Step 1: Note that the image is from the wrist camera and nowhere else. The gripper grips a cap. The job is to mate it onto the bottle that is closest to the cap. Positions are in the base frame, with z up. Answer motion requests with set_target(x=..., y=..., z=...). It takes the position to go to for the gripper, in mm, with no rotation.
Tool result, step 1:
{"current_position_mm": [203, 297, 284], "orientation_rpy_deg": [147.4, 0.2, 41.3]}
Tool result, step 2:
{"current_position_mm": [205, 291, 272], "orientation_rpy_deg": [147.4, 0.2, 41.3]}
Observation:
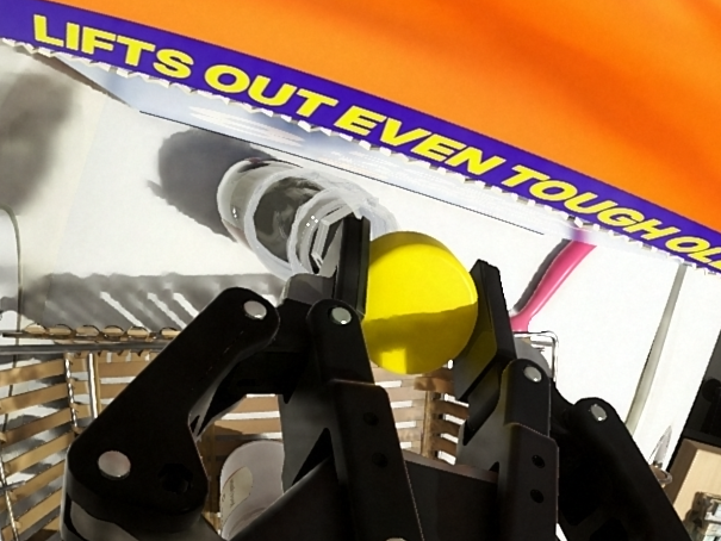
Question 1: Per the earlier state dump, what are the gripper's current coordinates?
[205, 291, 272]
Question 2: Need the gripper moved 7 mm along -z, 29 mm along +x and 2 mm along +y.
set_target(x=234, y=293, z=265)
